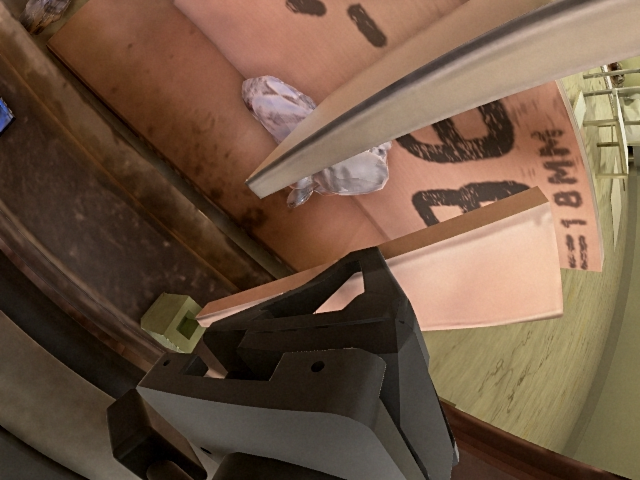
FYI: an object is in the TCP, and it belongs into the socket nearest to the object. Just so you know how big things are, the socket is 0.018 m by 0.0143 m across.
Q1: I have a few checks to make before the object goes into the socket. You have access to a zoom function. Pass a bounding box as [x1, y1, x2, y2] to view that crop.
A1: [160, 260, 270, 370]
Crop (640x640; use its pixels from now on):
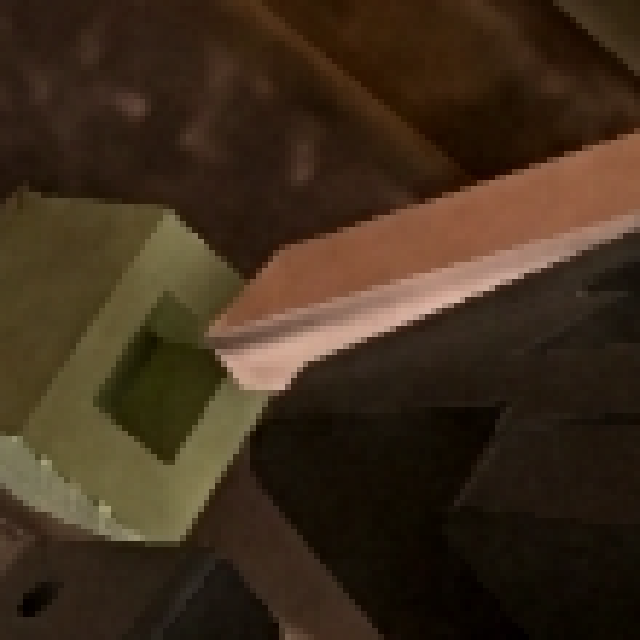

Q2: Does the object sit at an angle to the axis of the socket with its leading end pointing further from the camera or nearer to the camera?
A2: Nearer

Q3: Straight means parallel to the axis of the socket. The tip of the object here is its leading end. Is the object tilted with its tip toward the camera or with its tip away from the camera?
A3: It's tilted 4° with its tip toward the camera.

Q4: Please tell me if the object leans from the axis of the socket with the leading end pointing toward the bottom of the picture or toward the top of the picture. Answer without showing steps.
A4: Down

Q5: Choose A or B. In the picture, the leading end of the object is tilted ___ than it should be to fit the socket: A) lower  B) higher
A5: A

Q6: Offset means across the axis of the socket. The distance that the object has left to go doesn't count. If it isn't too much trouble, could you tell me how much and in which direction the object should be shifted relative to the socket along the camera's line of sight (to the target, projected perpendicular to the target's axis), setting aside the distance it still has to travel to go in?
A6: 6 mm toward the camera

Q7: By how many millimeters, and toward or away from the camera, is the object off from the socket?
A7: 6 mm away from the camera.

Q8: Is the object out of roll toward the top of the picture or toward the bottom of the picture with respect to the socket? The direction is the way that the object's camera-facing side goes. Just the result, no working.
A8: Up

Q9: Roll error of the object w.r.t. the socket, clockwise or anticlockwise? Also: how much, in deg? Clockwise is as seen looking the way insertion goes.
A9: Clockwise, 14 deg
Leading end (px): [261, 317]
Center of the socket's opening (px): [167, 378]
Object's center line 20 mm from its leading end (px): [365, 306]
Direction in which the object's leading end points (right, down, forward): [-0.85, 0.22, 0.48]
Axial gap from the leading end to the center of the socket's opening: 10 mm
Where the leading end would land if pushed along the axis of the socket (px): [218, 310]
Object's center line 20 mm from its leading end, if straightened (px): [353, 331]
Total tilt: 10 deg
